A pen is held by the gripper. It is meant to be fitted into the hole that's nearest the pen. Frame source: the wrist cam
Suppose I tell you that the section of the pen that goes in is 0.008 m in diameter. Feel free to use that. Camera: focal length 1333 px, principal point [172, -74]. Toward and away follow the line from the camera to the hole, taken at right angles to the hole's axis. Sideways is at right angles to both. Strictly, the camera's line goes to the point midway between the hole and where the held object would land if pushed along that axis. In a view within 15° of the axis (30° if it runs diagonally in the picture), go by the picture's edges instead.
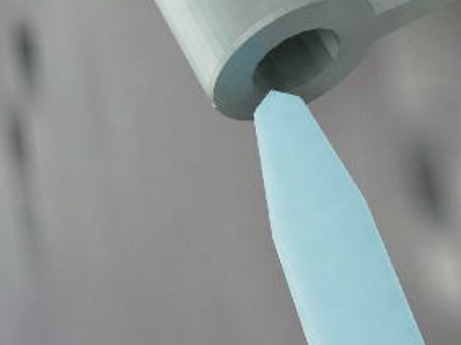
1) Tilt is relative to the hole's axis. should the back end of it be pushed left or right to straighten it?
right

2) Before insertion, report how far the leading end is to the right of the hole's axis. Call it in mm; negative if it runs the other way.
-3.2

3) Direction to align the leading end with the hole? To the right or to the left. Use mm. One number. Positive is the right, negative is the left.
3.2

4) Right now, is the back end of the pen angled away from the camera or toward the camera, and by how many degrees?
Toward the camera, 4 degrees

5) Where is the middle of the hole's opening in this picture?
[296, 61]

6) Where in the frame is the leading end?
[271, 89]

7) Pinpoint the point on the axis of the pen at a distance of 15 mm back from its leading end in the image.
[327, 241]

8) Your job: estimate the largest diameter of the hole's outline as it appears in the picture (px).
98 px

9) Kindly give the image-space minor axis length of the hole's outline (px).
47 px

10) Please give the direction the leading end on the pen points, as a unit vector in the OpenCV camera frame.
[-0.25, -0.73, 0.63]

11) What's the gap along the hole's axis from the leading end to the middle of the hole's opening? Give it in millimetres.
1.1 mm

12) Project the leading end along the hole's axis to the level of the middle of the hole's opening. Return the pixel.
[265, 80]
